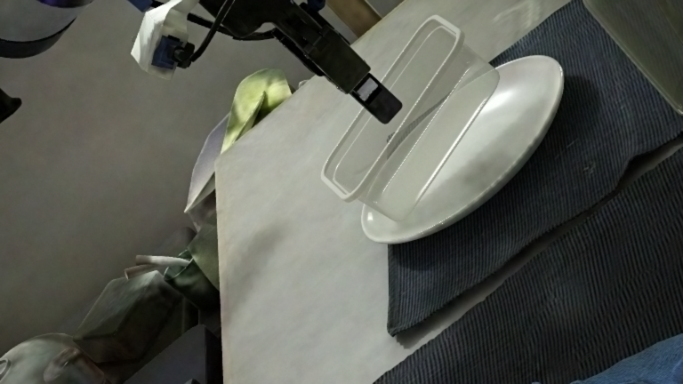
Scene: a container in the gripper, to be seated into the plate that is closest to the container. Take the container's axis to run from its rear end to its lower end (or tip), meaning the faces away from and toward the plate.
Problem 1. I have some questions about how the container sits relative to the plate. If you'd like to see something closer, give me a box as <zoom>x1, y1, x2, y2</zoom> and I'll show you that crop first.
<zoom>290, 0, 670, 380</zoom>
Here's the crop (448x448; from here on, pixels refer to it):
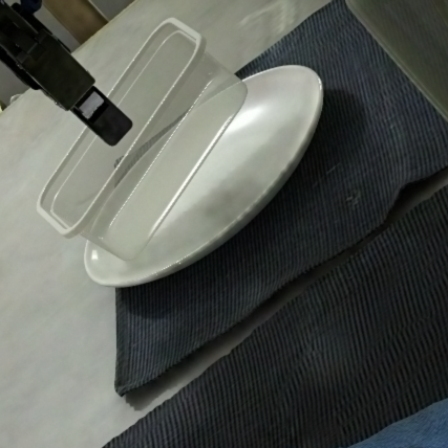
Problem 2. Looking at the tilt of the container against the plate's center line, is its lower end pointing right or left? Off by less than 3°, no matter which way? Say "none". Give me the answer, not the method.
right
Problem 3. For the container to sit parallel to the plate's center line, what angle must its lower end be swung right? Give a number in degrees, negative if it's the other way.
-12
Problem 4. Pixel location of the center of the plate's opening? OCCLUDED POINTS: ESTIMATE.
(201, 172)
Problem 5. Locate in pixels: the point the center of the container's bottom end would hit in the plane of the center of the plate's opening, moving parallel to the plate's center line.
(191, 180)
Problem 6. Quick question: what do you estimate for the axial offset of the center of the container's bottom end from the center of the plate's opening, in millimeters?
14.7
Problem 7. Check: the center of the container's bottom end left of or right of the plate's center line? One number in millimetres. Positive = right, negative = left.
-8.2
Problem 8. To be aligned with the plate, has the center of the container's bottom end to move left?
no
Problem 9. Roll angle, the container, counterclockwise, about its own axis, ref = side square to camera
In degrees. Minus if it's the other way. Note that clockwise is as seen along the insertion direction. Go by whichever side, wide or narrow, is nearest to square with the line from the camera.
1
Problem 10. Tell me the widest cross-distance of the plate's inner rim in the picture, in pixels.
288
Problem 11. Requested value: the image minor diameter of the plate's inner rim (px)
108
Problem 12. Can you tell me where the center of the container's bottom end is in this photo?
(177, 164)
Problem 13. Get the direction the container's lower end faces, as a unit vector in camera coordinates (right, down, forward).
[0.79, 0.52, 0.33]
